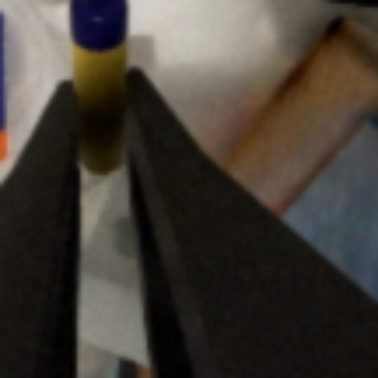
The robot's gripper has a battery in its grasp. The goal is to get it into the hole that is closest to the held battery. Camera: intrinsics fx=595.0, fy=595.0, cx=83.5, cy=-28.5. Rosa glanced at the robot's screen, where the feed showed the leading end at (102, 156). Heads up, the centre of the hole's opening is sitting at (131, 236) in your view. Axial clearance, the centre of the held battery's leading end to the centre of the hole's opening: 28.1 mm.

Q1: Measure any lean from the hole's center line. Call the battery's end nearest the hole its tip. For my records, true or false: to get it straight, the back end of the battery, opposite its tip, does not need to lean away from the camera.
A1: False
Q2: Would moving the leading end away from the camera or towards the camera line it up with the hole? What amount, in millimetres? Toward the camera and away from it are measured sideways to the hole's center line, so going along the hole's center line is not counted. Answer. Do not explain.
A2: 0 mm
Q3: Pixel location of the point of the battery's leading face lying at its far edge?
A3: (102, 136)
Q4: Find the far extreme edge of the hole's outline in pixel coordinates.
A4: (130, 215)
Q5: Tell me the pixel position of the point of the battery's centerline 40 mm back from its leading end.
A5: (98, 4)
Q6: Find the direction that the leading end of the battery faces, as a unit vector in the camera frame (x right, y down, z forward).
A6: [0.04, 0.80, 0.60]
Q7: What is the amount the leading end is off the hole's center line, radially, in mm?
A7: 6 mm
